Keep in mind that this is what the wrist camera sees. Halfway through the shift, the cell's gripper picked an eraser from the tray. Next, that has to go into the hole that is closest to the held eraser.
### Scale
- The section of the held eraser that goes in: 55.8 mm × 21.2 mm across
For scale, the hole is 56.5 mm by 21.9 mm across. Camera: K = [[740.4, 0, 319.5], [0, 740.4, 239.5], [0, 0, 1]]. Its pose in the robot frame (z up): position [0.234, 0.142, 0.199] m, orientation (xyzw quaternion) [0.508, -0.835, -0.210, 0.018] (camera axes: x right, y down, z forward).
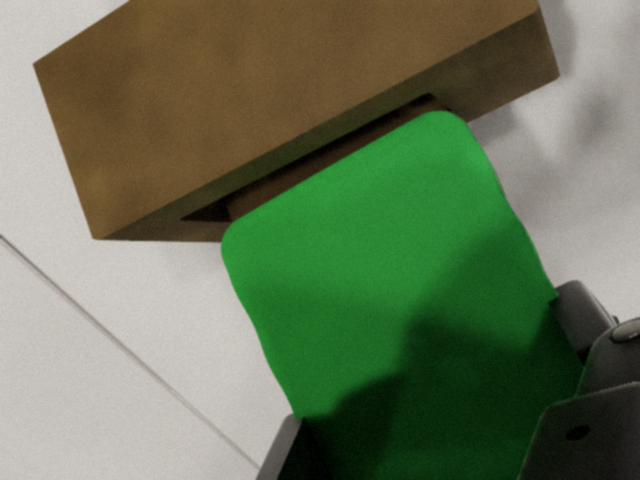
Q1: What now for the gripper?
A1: Swing the eraser's tail end 4° left, pivoting on its leading end. Roll it 5° counterclockwise, as seen from its tail end. Shift the eraser 3 mm left and 3 mm closer to the camera. Then guide it straight in.
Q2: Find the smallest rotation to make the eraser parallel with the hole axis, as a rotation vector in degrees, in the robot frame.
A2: [-2, 0, -4]
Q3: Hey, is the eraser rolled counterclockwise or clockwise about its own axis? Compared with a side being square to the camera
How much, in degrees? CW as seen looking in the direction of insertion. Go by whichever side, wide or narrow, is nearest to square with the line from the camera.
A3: 10° counterclockwise
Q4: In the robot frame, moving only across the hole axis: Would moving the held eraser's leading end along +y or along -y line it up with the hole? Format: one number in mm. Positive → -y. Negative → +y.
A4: -2
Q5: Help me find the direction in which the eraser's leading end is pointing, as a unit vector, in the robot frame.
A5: [0.91, 0.08, -0.41]
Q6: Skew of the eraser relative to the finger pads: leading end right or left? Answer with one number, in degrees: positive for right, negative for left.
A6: 0
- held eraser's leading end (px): (338, 174)
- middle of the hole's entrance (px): (316, 166)
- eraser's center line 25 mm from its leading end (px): (392, 282)
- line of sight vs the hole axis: 76°
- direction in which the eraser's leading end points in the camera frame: [-0.43, -0.88, 0.18]
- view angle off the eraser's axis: 76°
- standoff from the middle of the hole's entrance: 3 mm
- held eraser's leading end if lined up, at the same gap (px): (321, 177)
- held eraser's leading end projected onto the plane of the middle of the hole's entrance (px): (333, 162)
